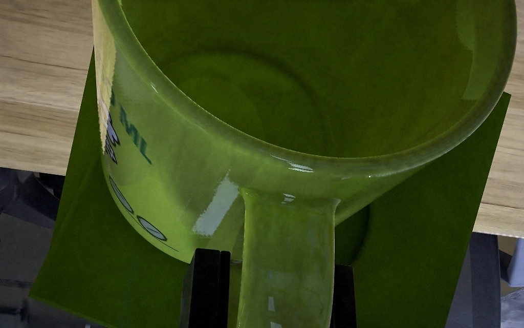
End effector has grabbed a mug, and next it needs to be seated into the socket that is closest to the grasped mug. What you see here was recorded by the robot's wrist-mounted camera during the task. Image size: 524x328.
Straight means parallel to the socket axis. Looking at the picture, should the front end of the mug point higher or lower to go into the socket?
higher
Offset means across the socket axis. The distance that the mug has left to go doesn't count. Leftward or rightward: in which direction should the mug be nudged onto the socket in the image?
Rightward
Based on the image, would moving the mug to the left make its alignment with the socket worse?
Yes
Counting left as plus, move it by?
-21.5 mm
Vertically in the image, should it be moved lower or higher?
Lower
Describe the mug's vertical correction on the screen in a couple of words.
Move it down
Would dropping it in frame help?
Yes
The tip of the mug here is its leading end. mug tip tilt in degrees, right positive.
-6.0
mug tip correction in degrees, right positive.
6.0
